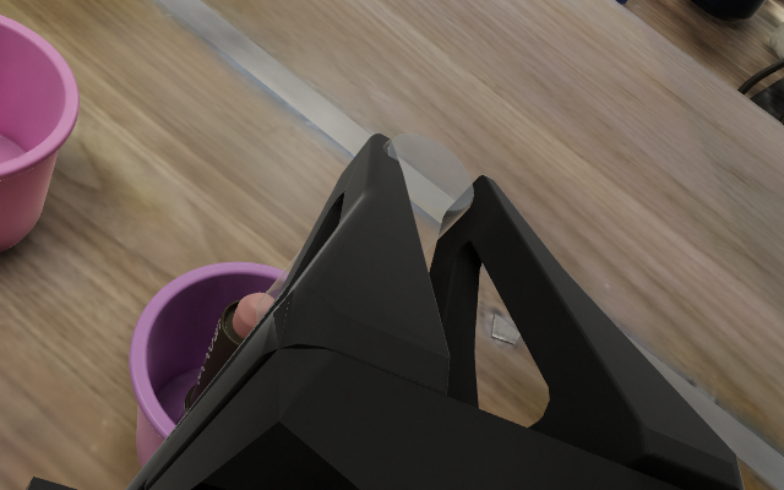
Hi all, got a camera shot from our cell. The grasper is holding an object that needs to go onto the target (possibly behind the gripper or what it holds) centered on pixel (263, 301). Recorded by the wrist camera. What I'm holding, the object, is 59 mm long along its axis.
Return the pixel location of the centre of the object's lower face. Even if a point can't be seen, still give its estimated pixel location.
(296,323)

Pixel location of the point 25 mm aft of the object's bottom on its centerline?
(347,268)

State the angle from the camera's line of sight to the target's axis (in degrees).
36.5

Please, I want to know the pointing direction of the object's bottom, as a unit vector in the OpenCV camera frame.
[-0.51, 0.54, 0.67]

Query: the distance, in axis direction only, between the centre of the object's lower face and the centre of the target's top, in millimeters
1.7

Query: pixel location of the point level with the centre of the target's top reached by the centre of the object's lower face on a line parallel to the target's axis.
(294,327)

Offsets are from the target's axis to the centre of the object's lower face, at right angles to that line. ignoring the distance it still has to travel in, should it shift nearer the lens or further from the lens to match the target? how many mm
further from the lens, 2.9 mm

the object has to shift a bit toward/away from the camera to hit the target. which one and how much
away, 2.9 mm

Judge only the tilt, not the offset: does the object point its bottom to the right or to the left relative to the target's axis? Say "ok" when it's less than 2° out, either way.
Left

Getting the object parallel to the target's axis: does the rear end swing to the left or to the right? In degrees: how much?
9.5° left
